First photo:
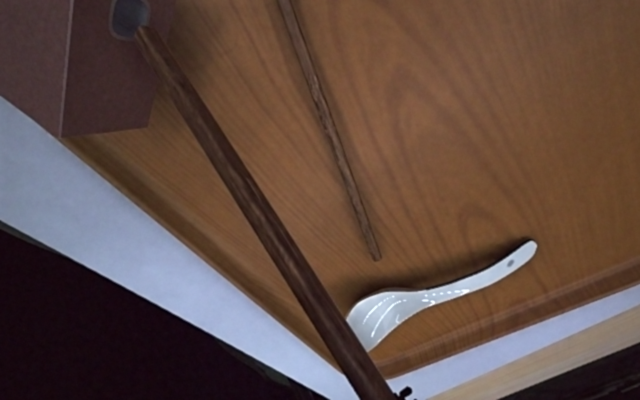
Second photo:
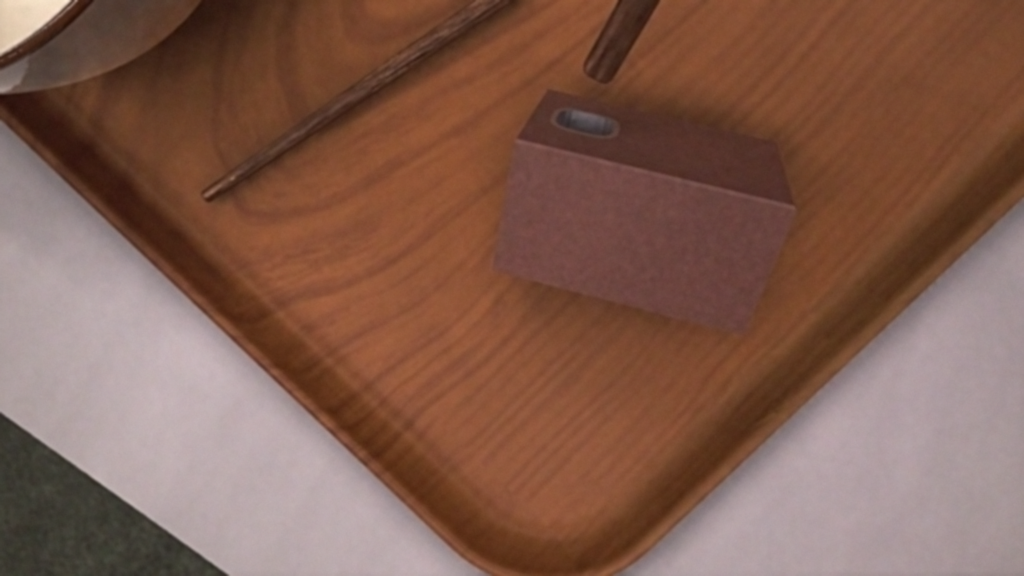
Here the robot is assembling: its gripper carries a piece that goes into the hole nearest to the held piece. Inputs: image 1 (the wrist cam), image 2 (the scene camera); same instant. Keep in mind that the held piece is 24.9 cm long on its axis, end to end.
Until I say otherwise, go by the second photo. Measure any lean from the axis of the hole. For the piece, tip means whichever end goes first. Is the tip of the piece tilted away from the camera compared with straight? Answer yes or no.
yes
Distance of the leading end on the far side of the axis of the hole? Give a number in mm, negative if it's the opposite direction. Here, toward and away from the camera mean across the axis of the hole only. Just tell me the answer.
-4.5
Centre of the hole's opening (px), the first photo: (130, 18)
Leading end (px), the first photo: (144, 34)
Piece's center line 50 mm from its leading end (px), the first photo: (233, 172)
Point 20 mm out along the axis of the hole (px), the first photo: (181, 50)
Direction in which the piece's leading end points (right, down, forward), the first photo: [-0.56, -0.80, 0.22]
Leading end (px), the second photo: (596, 73)
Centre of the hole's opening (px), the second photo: (585, 122)
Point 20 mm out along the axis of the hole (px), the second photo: (609, 16)
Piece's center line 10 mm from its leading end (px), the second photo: (623, 26)
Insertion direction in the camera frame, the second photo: [-0.16, 0.82, 0.54]
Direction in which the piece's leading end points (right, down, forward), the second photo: [-0.37, 0.58, 0.72]
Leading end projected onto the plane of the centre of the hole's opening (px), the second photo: (583, 130)
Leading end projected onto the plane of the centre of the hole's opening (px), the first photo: (116, 16)
